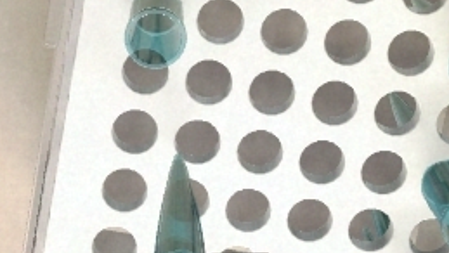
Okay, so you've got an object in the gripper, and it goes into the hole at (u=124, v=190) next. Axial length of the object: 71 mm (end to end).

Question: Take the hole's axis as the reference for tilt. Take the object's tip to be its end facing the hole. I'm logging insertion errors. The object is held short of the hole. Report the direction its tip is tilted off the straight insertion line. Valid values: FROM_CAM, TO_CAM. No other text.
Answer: FROM_CAM
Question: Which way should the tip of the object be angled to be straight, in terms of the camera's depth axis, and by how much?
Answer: Toward the camera, 3°
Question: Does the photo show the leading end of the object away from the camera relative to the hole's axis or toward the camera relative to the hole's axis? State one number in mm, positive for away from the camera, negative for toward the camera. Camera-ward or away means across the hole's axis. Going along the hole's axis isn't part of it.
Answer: -6.7
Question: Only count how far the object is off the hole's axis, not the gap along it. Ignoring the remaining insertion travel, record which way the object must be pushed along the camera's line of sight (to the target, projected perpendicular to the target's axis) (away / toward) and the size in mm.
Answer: Away, 6.7 mm
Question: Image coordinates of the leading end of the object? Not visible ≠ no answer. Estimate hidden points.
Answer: (178, 157)
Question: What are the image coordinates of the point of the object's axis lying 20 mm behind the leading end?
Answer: (179, 197)
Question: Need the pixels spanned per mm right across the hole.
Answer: 6.0
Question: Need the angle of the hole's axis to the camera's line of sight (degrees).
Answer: 21
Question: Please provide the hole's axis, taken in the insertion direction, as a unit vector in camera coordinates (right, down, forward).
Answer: [0.00, -0.24, 0.97]
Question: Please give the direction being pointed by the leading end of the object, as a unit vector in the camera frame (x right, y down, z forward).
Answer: [0.00, -0.20, 0.98]
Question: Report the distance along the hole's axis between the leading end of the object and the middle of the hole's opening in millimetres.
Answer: 1.8 mm
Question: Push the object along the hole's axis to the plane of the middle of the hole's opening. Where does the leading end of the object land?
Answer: (178, 153)
